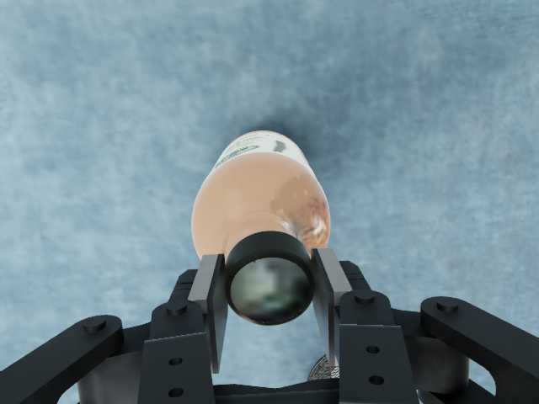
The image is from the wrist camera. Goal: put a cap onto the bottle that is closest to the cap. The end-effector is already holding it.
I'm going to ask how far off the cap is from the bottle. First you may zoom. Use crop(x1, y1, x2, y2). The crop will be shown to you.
crop(170, 180, 340, 350)
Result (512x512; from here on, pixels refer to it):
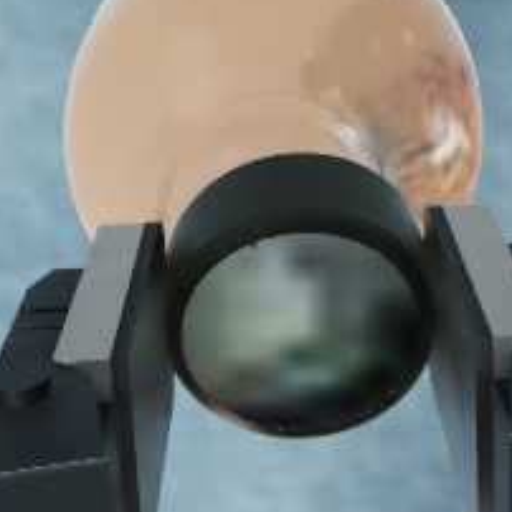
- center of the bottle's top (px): (271, 242)
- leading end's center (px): (296, 260)
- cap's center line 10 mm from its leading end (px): (297, 310)
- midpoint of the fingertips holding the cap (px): (298, 318)
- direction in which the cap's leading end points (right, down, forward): [-0.01, -0.42, 0.91]
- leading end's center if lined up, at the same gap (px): (270, 266)
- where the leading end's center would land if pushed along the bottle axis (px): (296, 236)
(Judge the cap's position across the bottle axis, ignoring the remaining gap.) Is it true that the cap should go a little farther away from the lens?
Yes
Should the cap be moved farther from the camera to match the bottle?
Yes
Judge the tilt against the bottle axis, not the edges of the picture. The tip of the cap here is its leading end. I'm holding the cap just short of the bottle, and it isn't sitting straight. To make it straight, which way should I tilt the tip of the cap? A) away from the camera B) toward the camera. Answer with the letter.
A
